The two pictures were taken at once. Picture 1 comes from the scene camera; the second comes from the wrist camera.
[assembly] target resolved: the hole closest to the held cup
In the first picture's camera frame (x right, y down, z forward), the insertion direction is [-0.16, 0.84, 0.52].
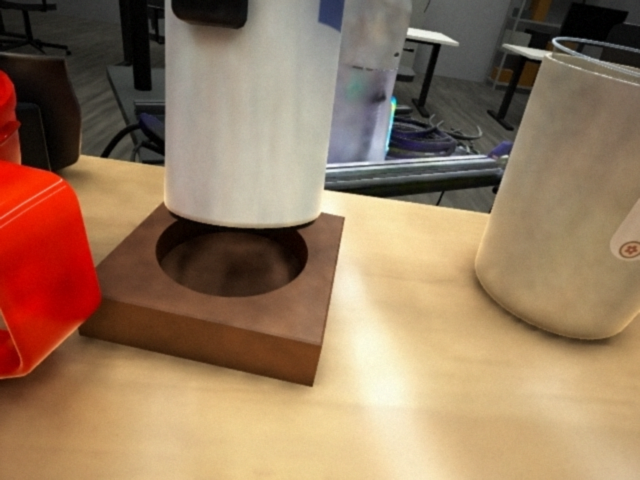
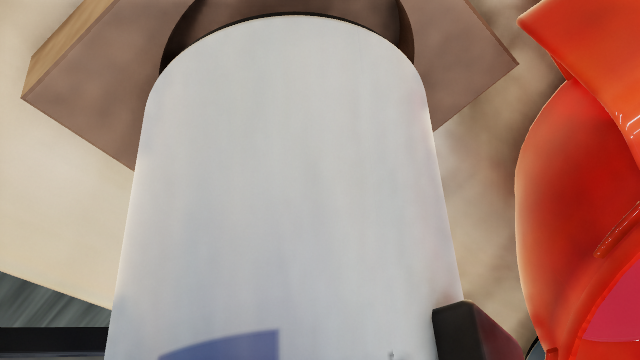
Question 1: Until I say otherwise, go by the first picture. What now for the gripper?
Swing the held cup's back end 16.1° nearer to the camera, pivoting on its leading end. Move the held cup 3.2 mm to the left and 1.7 mm nearer to the camera. Then push it straight in.
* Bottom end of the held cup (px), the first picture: (245, 212)
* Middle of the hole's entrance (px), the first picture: (235, 245)
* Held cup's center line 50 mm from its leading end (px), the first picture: (251, 91)
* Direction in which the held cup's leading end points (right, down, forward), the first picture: [-0.10, 0.96, 0.28]
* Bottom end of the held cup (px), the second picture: (285, 114)
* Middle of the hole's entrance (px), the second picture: (289, 80)
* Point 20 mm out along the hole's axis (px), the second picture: (302, 121)
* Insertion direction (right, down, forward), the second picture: [-0.19, -0.61, 0.77]
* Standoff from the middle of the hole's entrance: 17.0 mm
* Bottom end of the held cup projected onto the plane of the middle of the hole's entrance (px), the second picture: (276, 80)
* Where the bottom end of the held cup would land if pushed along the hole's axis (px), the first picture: (242, 244)
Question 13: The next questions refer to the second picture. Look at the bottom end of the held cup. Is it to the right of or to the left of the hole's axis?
Left
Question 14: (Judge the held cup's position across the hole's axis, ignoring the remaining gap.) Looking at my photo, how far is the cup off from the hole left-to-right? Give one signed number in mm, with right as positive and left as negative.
-3.4 mm
